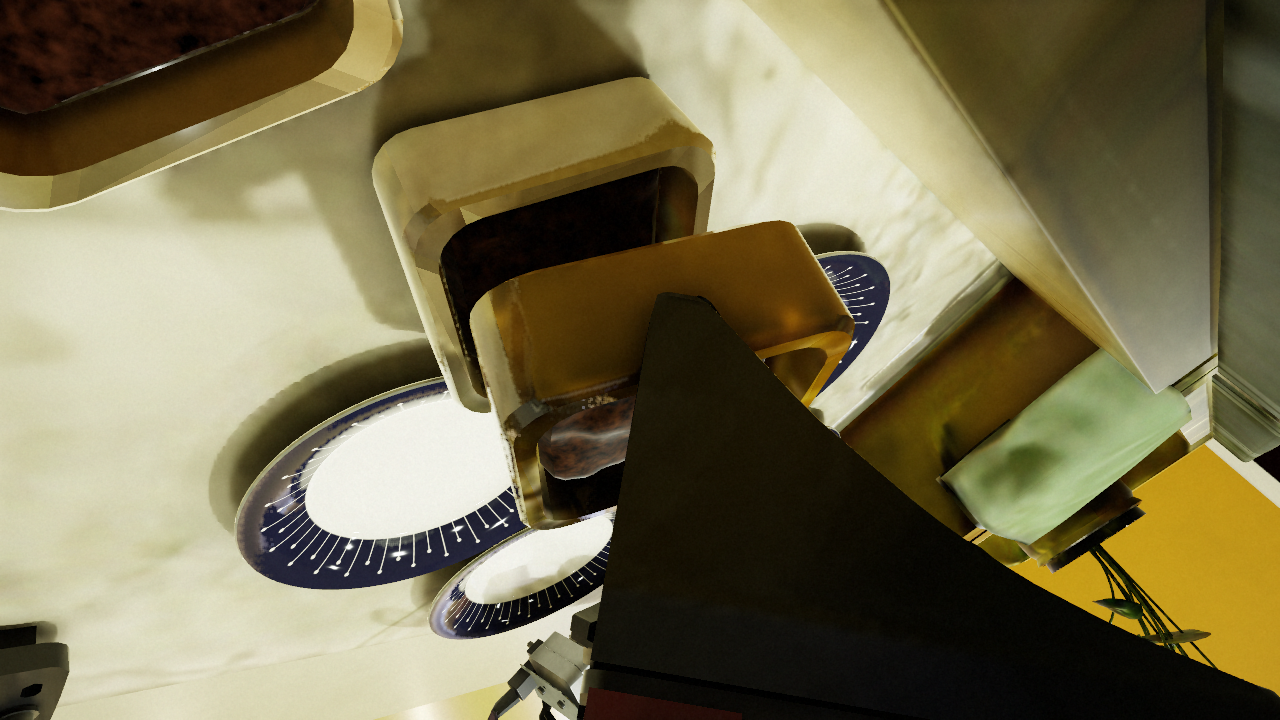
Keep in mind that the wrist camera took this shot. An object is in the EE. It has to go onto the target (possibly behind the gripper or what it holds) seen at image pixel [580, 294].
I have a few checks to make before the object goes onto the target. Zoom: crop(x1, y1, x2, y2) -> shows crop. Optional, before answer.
crop(300, 0, 910, 610)
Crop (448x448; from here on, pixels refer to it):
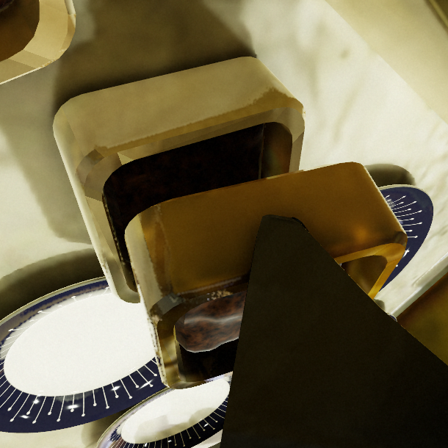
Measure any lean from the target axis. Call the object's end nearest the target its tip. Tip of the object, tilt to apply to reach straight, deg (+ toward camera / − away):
-5°
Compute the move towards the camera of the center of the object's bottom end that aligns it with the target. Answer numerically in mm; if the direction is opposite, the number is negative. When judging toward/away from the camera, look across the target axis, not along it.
9.9
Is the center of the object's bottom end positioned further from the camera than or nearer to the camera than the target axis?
further
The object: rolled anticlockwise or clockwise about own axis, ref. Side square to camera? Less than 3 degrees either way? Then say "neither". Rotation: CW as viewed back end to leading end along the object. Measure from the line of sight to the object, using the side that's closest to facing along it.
clockwise
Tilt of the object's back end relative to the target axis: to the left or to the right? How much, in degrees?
left, 9 degrees
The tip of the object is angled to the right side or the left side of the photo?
It is angled to the right side.
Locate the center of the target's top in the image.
(206, 216)
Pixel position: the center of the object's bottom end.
(242, 247)
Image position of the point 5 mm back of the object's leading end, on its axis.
(246, 256)
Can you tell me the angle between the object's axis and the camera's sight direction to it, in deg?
61 degrees
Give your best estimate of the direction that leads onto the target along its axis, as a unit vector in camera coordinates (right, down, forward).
[-0.45, -0.71, 0.53]
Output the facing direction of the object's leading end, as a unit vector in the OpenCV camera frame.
[-0.34, -0.82, 0.46]
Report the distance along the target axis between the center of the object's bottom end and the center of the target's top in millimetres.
16.2 mm
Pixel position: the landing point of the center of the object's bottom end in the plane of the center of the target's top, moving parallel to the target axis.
(226, 221)
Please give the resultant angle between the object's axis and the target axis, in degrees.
10 degrees
